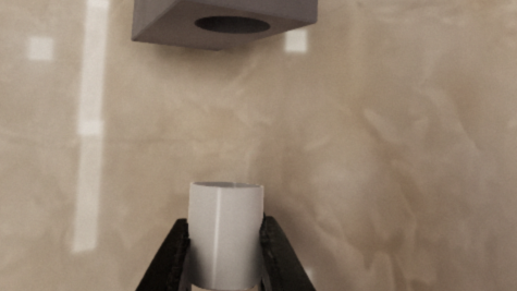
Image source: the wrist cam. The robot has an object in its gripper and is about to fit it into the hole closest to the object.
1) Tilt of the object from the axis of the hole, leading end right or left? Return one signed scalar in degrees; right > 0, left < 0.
-0.6
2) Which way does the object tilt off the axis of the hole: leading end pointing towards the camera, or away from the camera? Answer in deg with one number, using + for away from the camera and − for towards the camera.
8.9
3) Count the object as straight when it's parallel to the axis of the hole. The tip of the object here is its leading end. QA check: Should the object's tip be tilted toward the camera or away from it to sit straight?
The tip should be tilted 8.9° toward the camera.
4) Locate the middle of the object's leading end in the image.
(226, 184)
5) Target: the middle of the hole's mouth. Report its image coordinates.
(232, 25)
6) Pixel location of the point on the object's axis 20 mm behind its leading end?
(223, 269)
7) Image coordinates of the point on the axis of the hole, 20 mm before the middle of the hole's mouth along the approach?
(228, 99)
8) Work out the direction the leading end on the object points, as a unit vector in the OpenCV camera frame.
[0.04, -0.96, 0.26]
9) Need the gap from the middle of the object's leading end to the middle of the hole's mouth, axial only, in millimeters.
42.5 mm
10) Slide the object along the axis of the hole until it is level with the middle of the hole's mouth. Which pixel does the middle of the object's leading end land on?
(234, 27)
